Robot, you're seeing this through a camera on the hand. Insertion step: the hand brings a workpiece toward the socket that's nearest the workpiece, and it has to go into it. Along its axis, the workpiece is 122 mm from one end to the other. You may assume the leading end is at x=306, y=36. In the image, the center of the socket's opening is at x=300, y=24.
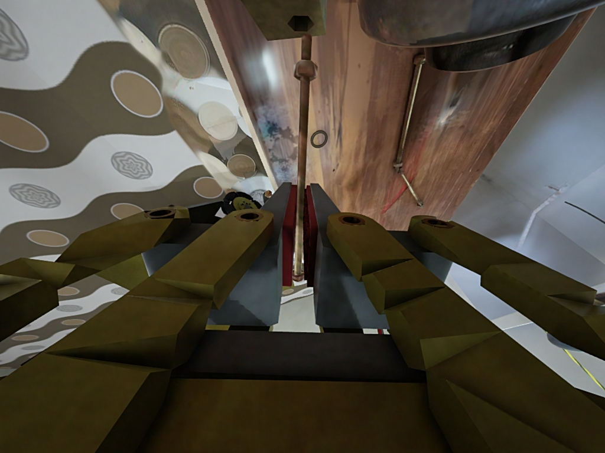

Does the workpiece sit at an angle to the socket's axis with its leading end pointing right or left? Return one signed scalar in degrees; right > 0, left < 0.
1
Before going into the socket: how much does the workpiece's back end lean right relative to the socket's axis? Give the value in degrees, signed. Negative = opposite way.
-1
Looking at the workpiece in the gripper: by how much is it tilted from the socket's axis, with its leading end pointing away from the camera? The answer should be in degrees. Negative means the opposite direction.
0
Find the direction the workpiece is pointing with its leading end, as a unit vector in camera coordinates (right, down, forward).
[0.04, -0.95, -0.32]
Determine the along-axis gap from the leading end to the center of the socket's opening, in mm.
4.7
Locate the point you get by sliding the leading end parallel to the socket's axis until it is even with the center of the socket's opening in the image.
x=307, y=22
